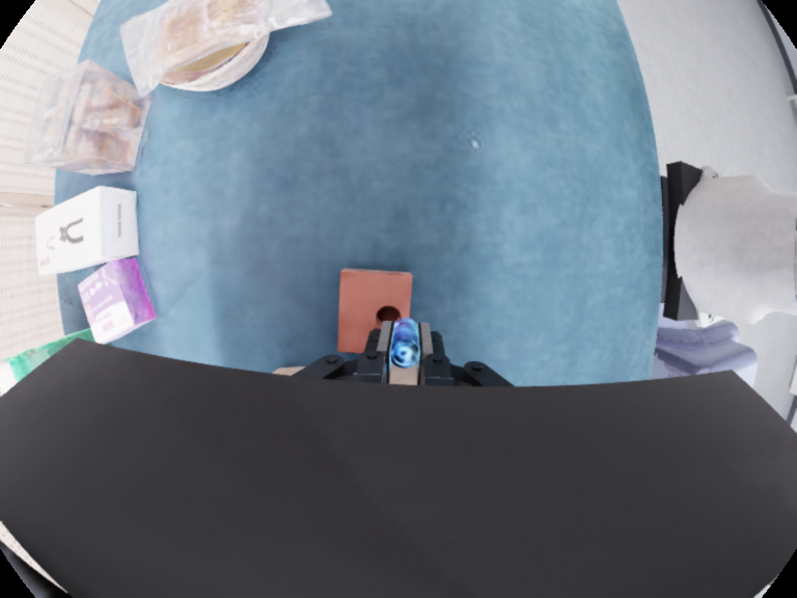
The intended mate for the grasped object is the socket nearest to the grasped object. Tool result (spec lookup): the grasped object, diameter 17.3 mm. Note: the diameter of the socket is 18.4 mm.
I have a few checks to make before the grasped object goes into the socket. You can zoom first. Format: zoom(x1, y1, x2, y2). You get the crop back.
zoom(330, 280, 440, 390)
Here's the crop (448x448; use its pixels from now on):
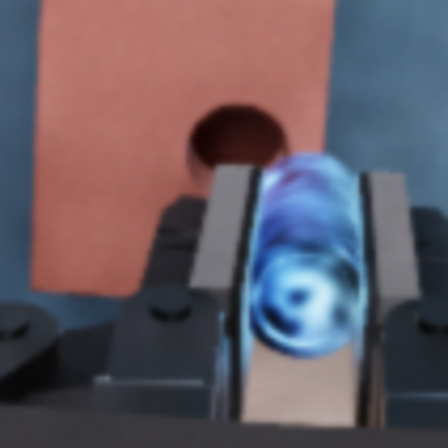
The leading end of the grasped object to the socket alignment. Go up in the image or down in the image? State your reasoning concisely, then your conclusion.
Leading end at (308, 203), socket at (237, 155)
Gap along the axis ≈ 25.2 mm
Pushed straight in, it lands at (299, 167)
Its miss has a component of 13.1 px down in the image
Scale that way ≈ 5.5 px/mm
Offset = 13.1 / 5.5 = 2.4 mm
Answer: up
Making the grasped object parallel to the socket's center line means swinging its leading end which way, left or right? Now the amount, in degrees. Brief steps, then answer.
Leading end at (308, 203)
30 mm back along its center line: (305, 277)
If it were straight, that would be at (322, 258)
The difference has a component of 16.5 px left
At about 7.28 px/mm, that's 16.5 / 7.28 = 2.3 mm
Its rear end leans asin(2.3 / 30) = 4° that way, so its leading end points right
Answer: left, 4°
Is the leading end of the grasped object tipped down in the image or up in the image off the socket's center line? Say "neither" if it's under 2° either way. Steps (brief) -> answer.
Leading end at (308, 203)
30 mm back along its center line: (305, 277)
If it were straight, that would be at (322, 258)
The difference has a component of 19.3 px down in the image
At about 6.93 px/mm, that's 19.3 / 6.93 = 2.8 mm
Its rear end leans asin(2.8 / 30) = 5° that way, so its leading end points up in the image
Answer: up
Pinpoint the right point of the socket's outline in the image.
(290, 154)
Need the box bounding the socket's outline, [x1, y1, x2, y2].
[186, 104, 289, 205]
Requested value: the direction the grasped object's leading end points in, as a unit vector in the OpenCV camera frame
[0.04, -0.25, 0.97]
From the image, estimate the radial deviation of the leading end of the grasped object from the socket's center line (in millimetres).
11.2 mm
